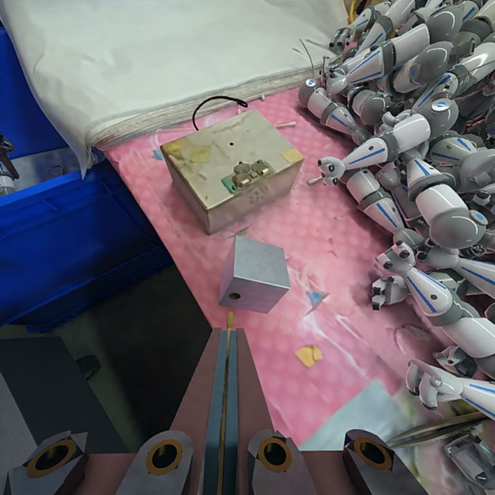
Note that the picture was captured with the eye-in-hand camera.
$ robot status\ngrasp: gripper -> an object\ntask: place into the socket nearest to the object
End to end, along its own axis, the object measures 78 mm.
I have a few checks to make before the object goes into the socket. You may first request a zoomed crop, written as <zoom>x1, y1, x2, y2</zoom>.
<zoom>180, 270, 280, 370</zoom>
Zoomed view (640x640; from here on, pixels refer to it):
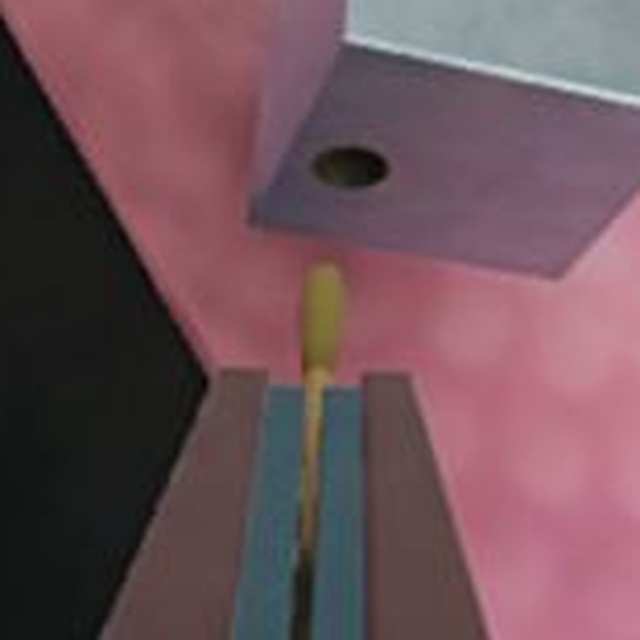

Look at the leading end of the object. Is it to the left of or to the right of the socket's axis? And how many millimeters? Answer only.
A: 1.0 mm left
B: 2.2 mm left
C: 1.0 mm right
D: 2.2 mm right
B

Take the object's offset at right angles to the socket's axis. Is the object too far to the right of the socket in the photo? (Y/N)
N

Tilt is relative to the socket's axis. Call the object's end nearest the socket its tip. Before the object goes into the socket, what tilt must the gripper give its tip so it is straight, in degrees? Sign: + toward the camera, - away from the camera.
+16°

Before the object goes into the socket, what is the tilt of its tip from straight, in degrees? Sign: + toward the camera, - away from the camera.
-16°

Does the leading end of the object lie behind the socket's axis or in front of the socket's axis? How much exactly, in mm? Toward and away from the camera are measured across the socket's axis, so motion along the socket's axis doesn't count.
5.7 mm in front

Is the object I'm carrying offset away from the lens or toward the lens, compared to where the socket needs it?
It's offset toward the lens.
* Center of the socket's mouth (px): (350, 167)
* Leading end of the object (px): (325, 269)
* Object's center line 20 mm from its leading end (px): (313, 439)
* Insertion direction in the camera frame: [0.00, -0.70, 0.71]
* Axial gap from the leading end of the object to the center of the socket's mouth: 15.7 mm
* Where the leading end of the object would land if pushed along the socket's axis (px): (332, 139)
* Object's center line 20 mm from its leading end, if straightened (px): (312, 470)
